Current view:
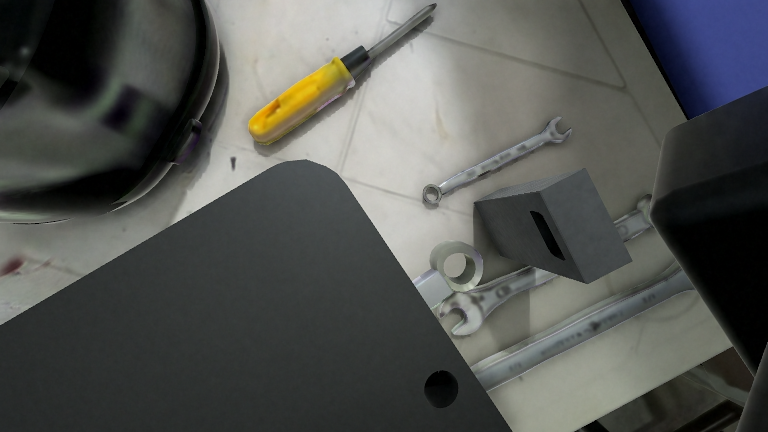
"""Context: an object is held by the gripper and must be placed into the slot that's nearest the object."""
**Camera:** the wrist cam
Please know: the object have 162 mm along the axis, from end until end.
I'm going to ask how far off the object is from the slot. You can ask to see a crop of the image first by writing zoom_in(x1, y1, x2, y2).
zoom_in(390, 60, 620, 290)
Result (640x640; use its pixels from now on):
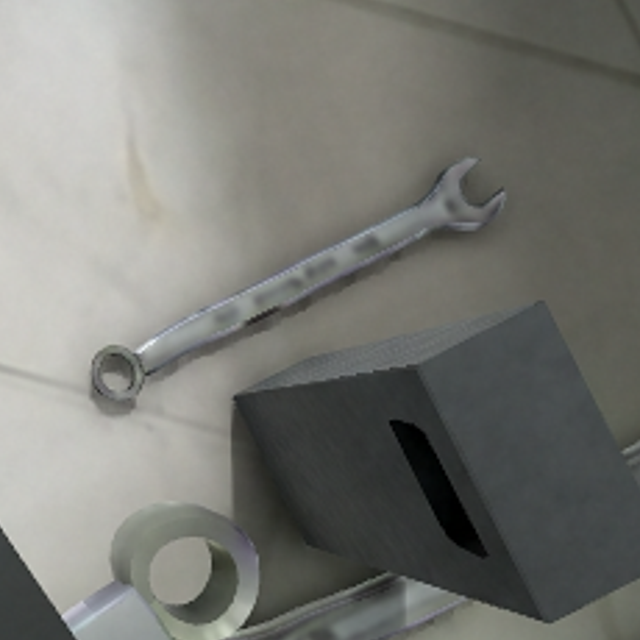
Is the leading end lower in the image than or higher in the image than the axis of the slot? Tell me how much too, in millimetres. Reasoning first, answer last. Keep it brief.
Leading end at (241, 532), slot at (435, 486)
Gap along the axis ≈ 31.9 mm
Pushed straight in, it lands at (410, 446)
Its miss has a component of 47.5 px toward the top of the picture
Scale that way ≈ 6.32 px/mm
Offset = 47.5 / 6.32 = 7.5 mm
Answer: 7.5 mm higher
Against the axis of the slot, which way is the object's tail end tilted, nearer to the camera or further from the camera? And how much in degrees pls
1 degree nearer
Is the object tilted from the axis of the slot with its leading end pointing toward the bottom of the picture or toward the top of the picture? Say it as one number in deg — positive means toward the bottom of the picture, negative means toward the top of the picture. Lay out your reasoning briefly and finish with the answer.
Leading end at (241, 532)
20 mm back along its center line: (143, 601)
If it were straight, that would be at (134, 587)
The difference has a component of 16.6 px toward the bottom of the picture
At about 6.25 px/mm, that's 16.6 / 6.25 = 2.7 mm
Its tail end leans asin(2.7 / 20) = 8° that way, so its leading end points toward the top of the picture
Answer: -8
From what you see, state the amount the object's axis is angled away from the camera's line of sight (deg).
75
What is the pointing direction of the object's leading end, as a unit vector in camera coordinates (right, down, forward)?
[0.83, -0.56, 0.07]
